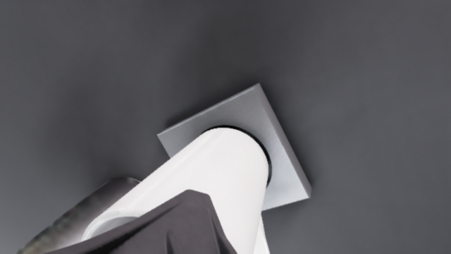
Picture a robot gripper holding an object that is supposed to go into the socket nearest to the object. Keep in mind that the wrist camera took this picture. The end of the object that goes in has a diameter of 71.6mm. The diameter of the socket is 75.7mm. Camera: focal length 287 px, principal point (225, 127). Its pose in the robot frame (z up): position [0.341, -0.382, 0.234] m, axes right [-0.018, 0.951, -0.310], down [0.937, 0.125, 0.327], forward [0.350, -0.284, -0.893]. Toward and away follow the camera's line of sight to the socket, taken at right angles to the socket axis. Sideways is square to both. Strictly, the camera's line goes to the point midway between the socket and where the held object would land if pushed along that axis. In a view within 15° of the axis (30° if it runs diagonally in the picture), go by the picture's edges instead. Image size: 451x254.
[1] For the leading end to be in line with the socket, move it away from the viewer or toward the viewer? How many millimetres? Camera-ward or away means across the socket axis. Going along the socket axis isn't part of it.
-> away, 3.4 mm
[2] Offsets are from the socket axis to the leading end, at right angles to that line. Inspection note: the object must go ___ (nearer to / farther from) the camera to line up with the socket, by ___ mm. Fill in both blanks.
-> Farther from, 3.4 mm
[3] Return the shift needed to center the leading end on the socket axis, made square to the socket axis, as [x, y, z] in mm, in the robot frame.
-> [3.5, -0.7, 0.0]
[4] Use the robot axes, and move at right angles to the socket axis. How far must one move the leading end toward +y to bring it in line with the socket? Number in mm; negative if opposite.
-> -0.7
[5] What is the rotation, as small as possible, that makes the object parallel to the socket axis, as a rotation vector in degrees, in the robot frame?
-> [1, -1, 0]
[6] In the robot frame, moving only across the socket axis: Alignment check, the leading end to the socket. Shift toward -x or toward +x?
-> +x
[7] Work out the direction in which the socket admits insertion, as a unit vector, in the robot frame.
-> [0.00, 0.00, -1.00]
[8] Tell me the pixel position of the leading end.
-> (228, 164)
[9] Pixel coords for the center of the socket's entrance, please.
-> (229, 165)
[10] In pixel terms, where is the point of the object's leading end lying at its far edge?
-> (210, 191)
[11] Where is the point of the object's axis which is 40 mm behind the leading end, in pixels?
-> (213, 189)
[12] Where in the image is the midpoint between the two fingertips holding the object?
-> (191, 200)
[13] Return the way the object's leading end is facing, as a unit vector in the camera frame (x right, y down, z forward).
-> [0.29, -0.34, 0.89]
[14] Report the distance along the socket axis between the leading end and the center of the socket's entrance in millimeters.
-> 5.2 mm
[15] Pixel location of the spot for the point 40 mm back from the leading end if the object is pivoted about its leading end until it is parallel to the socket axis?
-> (211, 189)
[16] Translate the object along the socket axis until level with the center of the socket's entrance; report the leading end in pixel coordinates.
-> (230, 162)
